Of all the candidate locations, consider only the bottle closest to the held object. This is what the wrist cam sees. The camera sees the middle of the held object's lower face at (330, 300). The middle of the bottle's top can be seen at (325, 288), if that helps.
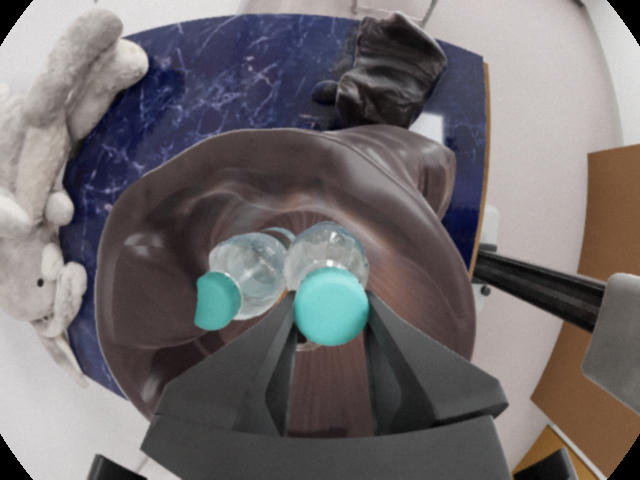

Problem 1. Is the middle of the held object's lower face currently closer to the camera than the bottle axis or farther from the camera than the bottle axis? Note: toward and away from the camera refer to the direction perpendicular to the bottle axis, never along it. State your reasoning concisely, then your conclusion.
Leading end at (330, 300), bottle at (325, 288)
Gap along the axis ≈ 26.9 mm
Pushed straight on, it lands at (329, 284)
Its miss has a component of 3.3 px closer to the camera
Scale that way ≈ 1.74 px/mm
Offset = 3.3 / 1.74 = 1.9 mm
Final answer: Closer
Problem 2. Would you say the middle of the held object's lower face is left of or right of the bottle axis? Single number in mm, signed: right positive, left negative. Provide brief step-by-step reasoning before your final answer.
Leading end at (330, 300), bottle at (325, 288)
Gap along the axis ≈ 26.9 mm
Pushed straight on, it lands at (329, 284)
Its miss has a component of 4.4 px right
Scale that way ≈ 1.81 px/mm
Offset = 4.4 / 1.81 = 2.4 mm
Final answer: 2.4
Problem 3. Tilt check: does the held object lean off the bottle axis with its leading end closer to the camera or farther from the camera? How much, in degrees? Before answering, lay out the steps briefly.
If it were straight, the held object would be seen about 19° from end-on
It's seen about 18° from end-on
Its tail end leans 19 - 18 = 1° closer to the camera, so its leading end points farther from the camera
Final answer: 1 degree farther
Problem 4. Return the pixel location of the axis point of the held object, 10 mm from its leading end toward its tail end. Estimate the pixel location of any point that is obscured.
(330, 308)
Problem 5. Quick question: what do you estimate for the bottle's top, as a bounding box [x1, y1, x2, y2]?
[296, 259, 354, 315]
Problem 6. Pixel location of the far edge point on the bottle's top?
(325, 315)
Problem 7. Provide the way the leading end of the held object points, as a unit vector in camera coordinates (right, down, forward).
[0.01, -0.08, 1.00]
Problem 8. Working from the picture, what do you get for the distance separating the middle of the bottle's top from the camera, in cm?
14.3 cm
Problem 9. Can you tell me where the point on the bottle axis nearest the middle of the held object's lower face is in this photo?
(324, 304)
